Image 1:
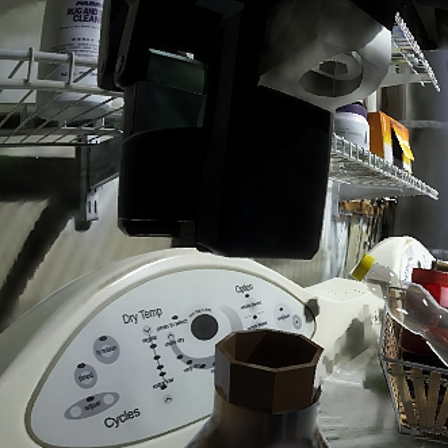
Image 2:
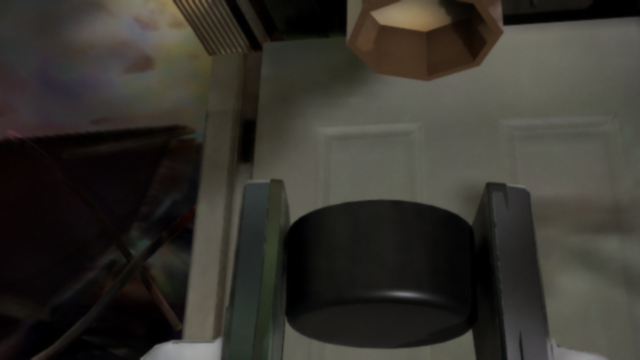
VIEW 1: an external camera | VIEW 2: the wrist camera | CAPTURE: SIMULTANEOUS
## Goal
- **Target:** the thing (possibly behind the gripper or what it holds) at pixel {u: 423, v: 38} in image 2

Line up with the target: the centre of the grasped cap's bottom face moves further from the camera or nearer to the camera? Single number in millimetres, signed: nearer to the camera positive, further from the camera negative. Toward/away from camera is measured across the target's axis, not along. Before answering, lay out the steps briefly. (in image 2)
Image 2: leading end at (379, 236), target at (423, 38)
Image 1: leading end at (196, 217), target at (270, 346)
Let g be the gap along the axis, d the offset away from image 2's camera, and s the offset to the right in image 2
s ≈ -7.8 mm
In image 2 it looks 32.1 mm out along the axis: 0.81 g + 0.59 d + 0.02 s = 32.1
In image 1 it looks 23.9 mm out along the axis: 0.92 g - 0.29 d - 0.26 s = 23.9
Solving: g = 28.6 mm, d = 15.4 mm
Answer: 15.4
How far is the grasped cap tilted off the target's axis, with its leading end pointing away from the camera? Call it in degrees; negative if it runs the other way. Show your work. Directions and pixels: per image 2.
If it were straight, the grasped cap would be seen about 69° from end-on
It's seen about 68° from end-on
Its rear end leans 69 - 68 = 1° nearer to the camera, so its leading end points further from the camera
Answer: 1
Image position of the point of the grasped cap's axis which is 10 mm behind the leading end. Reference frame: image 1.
(198, 168)
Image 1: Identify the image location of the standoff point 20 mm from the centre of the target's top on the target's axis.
(277, 260)
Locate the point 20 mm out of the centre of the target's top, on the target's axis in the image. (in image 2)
(427, 146)
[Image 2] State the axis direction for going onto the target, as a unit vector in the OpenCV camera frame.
[0.03, -0.90, 0.43]
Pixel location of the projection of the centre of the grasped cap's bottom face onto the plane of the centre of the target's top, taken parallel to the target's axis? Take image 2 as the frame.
(379, 91)
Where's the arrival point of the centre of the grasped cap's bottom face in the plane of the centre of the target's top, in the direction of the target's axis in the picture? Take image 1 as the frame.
(194, 351)
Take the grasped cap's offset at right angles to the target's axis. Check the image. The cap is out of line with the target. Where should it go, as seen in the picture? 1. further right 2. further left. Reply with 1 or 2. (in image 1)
1
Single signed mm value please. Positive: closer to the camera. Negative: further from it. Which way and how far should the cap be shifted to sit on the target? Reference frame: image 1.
-4.4
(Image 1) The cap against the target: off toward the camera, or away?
toward the camera
